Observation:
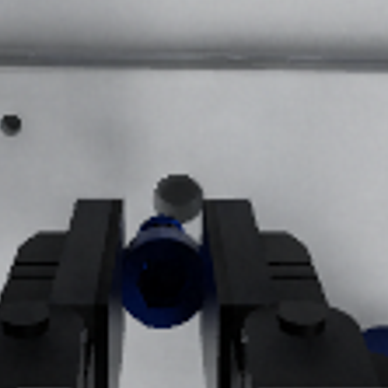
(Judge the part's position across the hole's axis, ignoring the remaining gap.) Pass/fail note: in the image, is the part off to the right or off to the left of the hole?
Off to the left

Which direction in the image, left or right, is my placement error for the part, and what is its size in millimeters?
Left, 2.8 mm

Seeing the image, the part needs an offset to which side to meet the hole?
The right

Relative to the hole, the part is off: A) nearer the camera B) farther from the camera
B

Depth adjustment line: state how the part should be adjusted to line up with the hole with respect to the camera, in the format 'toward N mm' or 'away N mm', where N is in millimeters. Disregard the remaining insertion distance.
toward 1.8 mm

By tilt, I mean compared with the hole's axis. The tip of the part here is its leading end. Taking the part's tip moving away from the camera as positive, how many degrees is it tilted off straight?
10°
